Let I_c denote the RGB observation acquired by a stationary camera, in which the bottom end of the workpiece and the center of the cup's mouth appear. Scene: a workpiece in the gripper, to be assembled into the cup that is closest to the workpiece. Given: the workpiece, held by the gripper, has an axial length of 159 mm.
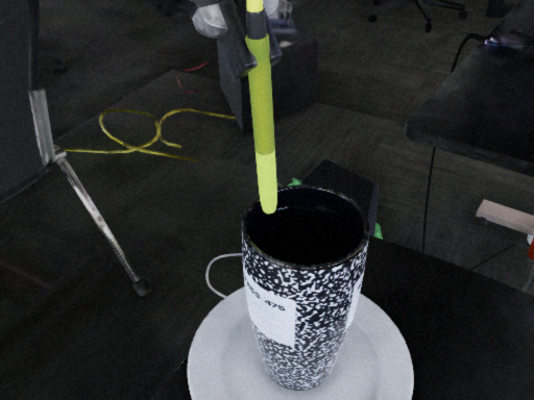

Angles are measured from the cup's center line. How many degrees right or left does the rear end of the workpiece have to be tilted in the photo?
3° right.
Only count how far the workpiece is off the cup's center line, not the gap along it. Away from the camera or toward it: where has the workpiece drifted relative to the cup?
Away from it
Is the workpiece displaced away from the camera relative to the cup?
Yes
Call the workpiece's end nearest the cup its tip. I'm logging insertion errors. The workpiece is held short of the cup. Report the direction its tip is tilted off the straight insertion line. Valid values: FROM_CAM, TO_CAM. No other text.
FROM_CAM
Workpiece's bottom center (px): (269,210)
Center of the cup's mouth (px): (305,221)
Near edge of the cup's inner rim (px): (306,264)
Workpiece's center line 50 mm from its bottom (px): (265,150)
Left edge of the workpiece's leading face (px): (262,210)
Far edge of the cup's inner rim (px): (304,186)
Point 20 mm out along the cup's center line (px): (306,198)
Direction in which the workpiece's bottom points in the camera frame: [0.06, 0.75, 0.65]
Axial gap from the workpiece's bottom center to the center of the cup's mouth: 3 mm
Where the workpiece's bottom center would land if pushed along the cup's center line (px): (269,213)
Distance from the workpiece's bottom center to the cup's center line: 26 mm
